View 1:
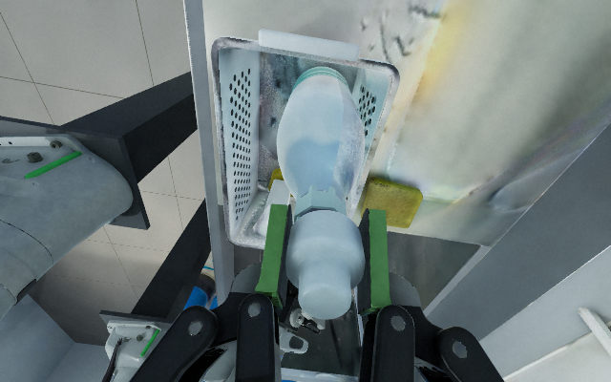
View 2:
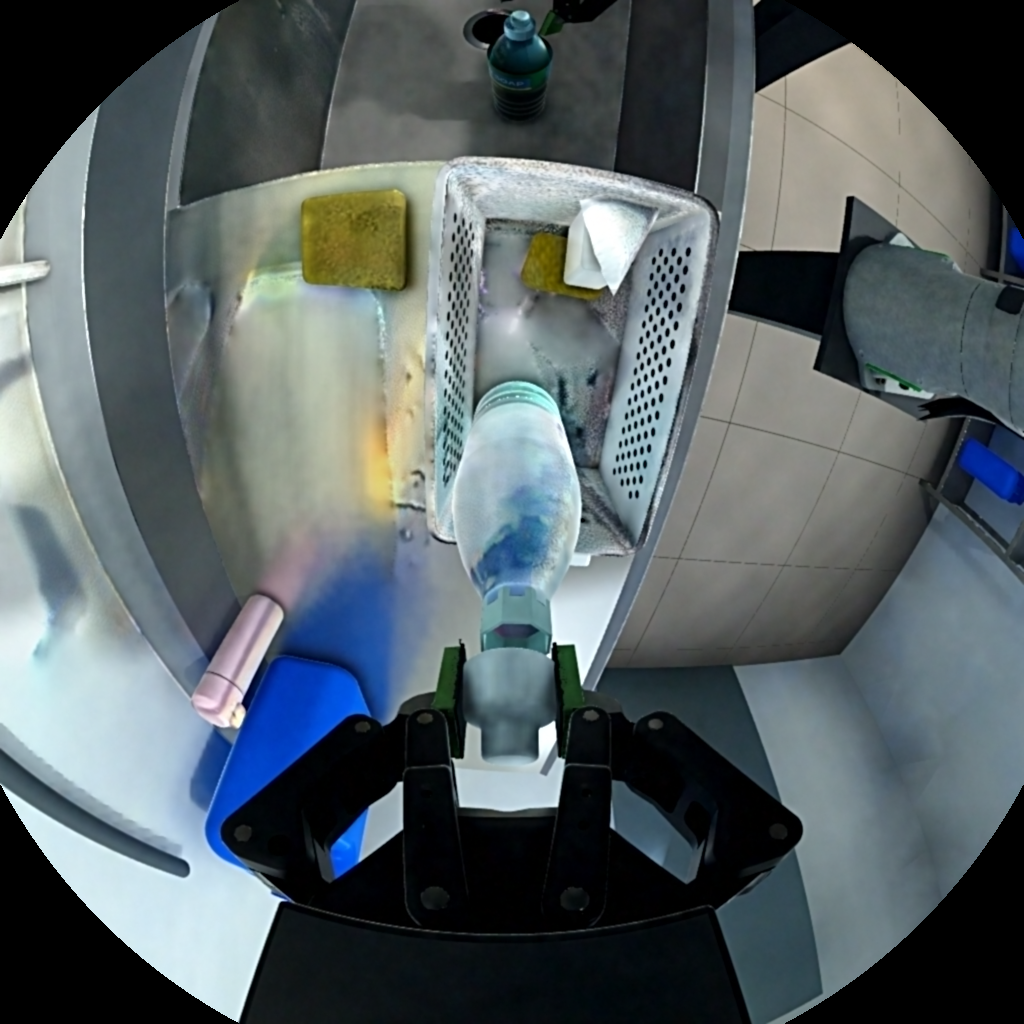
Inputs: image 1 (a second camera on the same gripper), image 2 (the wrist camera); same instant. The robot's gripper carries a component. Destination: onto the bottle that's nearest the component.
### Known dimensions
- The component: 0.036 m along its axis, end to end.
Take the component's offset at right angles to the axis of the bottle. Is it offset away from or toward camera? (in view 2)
Away

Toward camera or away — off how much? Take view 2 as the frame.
2.1 mm away from the camera.

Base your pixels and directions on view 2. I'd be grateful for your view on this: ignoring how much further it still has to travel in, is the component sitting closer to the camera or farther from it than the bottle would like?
farther

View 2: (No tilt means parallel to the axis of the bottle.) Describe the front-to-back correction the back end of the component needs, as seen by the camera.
Leaning toward the camera

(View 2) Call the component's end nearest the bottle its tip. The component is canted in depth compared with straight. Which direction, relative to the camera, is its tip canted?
Toward the camera

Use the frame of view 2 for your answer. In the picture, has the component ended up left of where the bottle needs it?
Yes

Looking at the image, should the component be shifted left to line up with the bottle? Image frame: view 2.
No

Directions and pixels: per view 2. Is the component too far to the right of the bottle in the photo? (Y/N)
N
